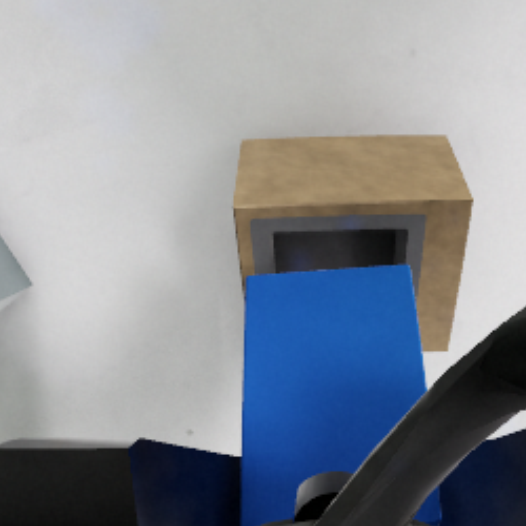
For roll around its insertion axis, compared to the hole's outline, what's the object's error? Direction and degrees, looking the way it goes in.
Counterclockwise 4°
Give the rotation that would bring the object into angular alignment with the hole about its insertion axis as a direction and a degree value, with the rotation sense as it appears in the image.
clockwise 4 deg
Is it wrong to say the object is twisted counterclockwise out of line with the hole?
No
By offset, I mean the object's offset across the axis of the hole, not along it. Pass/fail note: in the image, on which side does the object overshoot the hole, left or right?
Left
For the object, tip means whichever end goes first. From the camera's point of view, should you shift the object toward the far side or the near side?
The far side
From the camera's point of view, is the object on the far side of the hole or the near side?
The near side
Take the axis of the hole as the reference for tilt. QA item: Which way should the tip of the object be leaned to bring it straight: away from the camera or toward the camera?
The tip should be leaned 14° away from the camera.
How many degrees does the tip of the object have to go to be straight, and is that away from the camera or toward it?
14°, away from the camera
